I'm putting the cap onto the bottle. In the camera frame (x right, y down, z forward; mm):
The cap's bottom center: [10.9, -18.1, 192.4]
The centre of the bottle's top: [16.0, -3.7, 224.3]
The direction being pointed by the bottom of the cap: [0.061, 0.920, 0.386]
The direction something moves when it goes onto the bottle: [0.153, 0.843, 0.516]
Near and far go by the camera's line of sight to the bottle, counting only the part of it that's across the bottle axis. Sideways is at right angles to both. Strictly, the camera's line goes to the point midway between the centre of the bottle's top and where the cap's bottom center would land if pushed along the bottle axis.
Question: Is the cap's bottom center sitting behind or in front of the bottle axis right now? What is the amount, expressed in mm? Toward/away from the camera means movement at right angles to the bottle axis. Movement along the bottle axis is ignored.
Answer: in front, 19.8 mm
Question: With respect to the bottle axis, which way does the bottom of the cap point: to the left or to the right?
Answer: left
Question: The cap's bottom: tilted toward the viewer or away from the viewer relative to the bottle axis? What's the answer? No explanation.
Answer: toward
